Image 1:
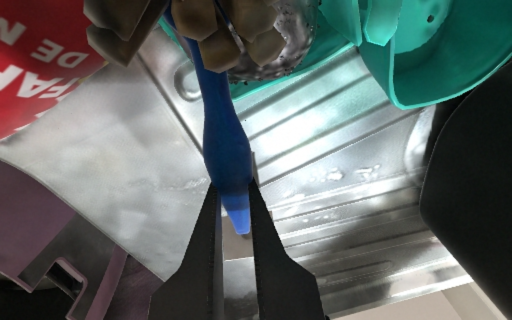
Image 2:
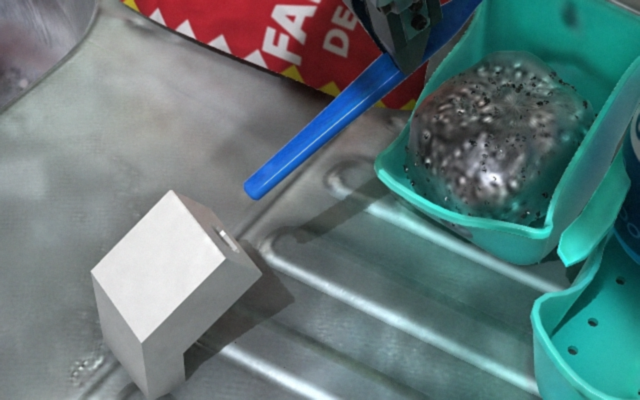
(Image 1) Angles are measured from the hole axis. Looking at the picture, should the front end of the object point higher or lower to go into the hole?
higher
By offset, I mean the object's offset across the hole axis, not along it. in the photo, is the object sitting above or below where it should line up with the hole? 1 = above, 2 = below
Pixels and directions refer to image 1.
2
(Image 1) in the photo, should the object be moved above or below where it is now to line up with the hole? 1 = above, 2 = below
1
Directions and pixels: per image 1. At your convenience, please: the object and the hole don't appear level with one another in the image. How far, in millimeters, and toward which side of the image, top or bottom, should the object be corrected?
Toward the top, 1.4 mm
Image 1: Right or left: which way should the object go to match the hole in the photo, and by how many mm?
Right, 5.2 mm
